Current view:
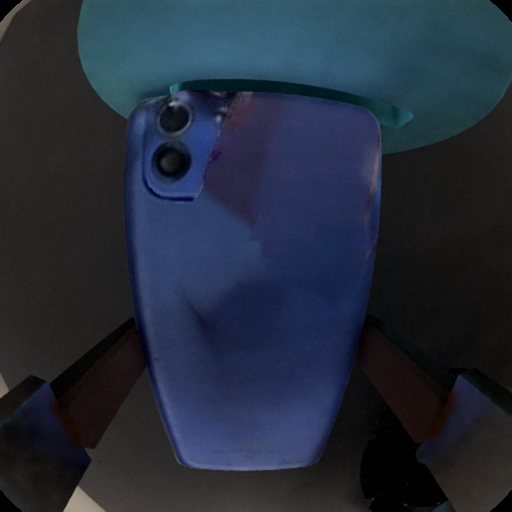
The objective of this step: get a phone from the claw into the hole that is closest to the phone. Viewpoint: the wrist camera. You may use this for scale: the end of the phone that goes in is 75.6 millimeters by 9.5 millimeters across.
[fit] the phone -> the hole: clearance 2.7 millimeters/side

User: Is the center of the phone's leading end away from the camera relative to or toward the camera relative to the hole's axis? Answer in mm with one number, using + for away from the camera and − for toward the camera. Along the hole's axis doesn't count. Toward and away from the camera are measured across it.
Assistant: -6.3

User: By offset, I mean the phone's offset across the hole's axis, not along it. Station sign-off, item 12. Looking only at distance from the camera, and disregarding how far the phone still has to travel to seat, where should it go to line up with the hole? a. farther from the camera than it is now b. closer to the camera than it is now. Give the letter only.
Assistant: a

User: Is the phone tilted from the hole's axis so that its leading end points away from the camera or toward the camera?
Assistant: Toward

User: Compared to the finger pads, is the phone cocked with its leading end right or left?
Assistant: Right

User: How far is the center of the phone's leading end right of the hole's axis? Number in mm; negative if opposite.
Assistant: -13.2

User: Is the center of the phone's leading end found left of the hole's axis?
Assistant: Yes

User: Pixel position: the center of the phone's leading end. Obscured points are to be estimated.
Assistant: (256, 93)

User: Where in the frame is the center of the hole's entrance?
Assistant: (301, 97)

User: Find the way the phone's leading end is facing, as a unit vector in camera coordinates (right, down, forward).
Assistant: [0.02, -0.98, -0.22]

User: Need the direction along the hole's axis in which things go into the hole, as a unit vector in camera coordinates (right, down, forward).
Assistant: [0.03, -1.00, -0.09]

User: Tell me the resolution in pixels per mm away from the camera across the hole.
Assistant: 1.7

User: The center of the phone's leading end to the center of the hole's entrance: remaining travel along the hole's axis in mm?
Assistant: 3.0 mm

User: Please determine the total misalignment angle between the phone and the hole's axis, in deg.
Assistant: 8°
